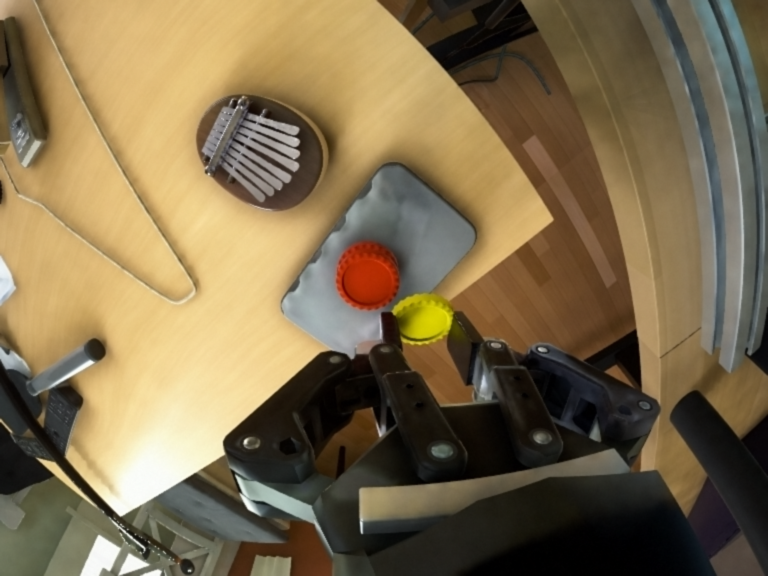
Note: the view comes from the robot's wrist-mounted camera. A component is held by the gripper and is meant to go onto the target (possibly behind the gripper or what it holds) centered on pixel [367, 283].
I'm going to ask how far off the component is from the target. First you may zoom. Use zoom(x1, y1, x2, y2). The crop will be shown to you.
zoom(280, 170, 560, 450)
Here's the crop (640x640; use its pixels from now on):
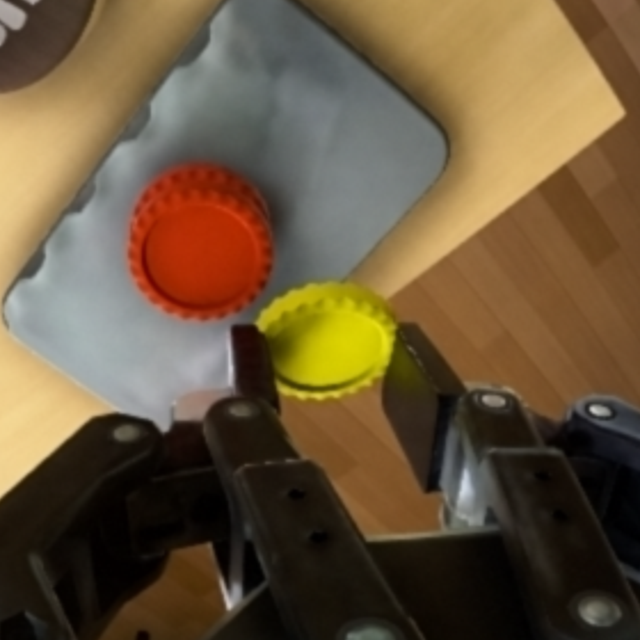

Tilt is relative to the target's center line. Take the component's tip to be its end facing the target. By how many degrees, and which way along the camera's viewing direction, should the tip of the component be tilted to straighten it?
16° away from the camera

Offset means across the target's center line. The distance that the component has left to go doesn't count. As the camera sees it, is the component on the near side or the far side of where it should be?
the far side

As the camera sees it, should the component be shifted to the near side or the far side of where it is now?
the near side
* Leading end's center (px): (323, 333)
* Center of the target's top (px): (200, 258)
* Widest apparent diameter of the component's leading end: 146 px
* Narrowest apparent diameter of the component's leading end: 98 px
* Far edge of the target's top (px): (205, 322)
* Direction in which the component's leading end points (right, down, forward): [-0.06, -0.67, 0.74]
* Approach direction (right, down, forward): [0.00, -0.44, 0.90]
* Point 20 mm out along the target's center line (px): (195, 302)
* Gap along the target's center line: 0.0082 m
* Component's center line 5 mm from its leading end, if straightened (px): (326, 345)
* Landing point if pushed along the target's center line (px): (320, 314)
